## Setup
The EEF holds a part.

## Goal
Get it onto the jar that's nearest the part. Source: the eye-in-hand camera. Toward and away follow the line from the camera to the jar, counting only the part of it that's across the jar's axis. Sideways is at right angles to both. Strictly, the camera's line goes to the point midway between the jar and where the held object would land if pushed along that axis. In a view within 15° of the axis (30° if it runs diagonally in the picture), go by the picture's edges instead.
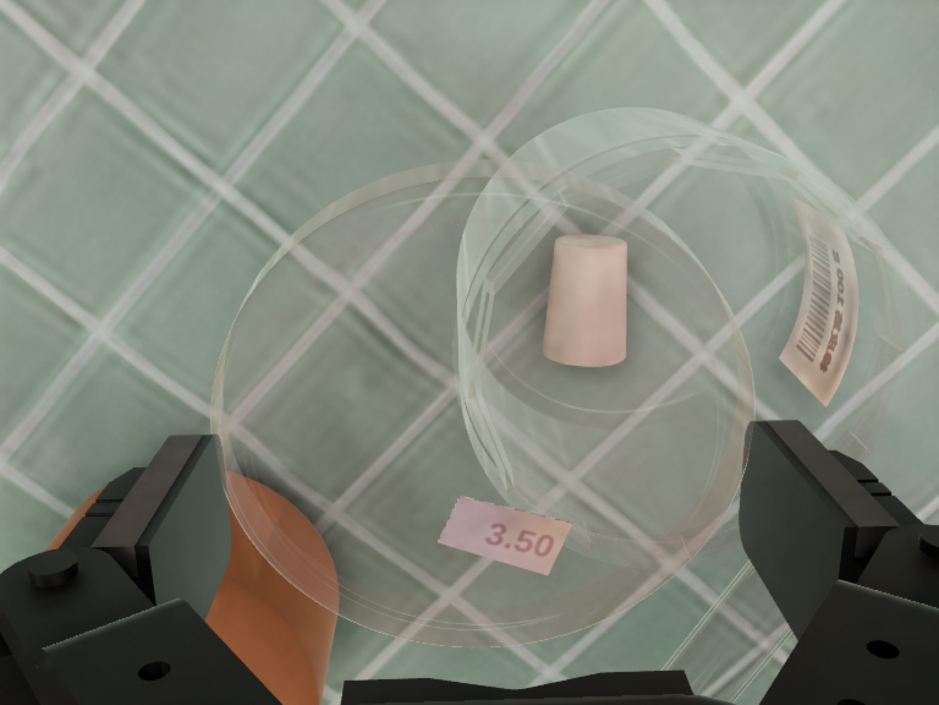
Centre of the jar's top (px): (686, 375)
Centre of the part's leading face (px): (482, 411)
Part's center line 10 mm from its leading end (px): (485, 445)
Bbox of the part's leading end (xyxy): [223, 159, 736, 608]
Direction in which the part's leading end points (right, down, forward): [-0.03, -0.45, 0.89]
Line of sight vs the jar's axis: 26 degrees
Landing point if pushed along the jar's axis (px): (479, 386)
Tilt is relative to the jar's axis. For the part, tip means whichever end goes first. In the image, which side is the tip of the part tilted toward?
Right
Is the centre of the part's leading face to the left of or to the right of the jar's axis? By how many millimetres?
33.8 mm left
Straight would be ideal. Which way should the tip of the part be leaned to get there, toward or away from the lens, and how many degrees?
Away from the lens, 6°
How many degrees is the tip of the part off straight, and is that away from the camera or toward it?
6°, toward the camera
